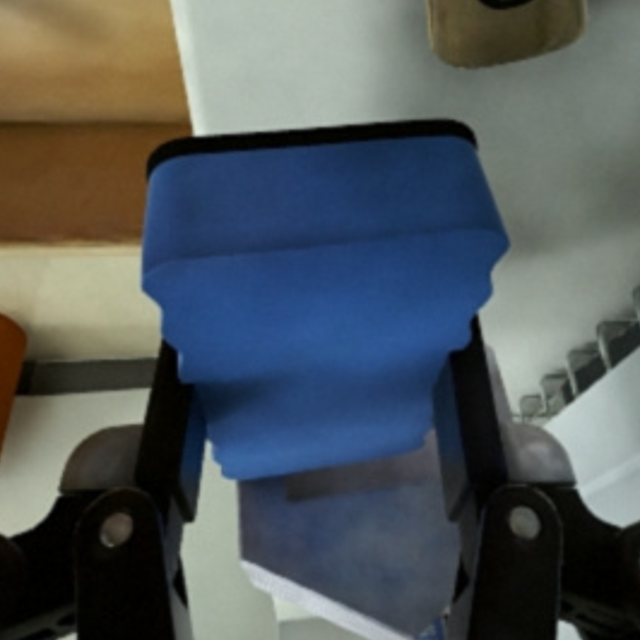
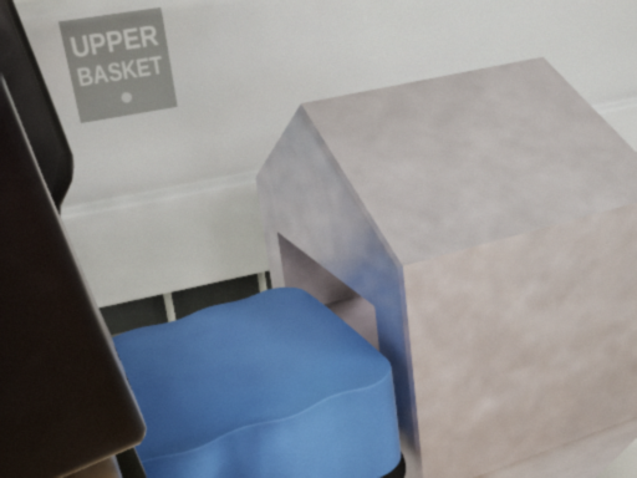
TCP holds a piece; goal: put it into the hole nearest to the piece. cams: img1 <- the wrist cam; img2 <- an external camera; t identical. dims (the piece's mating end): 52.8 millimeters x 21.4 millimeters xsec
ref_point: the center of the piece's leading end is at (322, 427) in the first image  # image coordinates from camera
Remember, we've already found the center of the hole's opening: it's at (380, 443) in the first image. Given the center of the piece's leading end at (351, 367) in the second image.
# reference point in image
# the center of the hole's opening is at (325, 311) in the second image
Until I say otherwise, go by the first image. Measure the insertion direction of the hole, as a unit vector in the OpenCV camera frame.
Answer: [-0.08, 0.60, 0.80]
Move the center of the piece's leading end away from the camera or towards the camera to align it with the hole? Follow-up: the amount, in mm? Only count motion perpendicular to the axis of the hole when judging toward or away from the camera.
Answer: 0.5 mm towards
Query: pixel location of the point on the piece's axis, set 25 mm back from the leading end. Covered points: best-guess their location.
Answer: (322, 392)
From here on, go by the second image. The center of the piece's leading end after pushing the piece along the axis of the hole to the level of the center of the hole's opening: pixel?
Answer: (358, 365)
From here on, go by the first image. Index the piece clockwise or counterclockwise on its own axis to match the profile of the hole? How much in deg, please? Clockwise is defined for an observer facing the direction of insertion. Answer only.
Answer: 0 degrees
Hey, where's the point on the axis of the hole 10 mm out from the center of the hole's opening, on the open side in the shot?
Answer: (384, 432)
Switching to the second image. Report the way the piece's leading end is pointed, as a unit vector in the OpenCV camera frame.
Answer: [0.91, -0.26, 0.32]
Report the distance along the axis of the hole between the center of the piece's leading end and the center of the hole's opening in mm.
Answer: 1.5 mm
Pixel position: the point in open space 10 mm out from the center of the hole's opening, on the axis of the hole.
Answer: (281, 324)
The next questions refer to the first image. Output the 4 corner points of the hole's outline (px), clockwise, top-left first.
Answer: (278, 416), (465, 390), (485, 471), (285, 503)
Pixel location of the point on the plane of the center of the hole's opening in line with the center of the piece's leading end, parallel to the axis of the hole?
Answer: (321, 428)
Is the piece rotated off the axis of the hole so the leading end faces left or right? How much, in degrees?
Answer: 1 degree right
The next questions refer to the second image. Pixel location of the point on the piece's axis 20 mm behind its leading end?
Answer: (257, 400)
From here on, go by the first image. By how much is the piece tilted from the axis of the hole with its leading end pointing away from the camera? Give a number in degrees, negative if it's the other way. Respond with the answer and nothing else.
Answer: -1
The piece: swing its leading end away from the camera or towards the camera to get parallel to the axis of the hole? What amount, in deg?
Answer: 1 degree away
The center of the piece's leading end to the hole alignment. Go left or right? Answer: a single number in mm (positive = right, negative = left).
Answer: 16.4
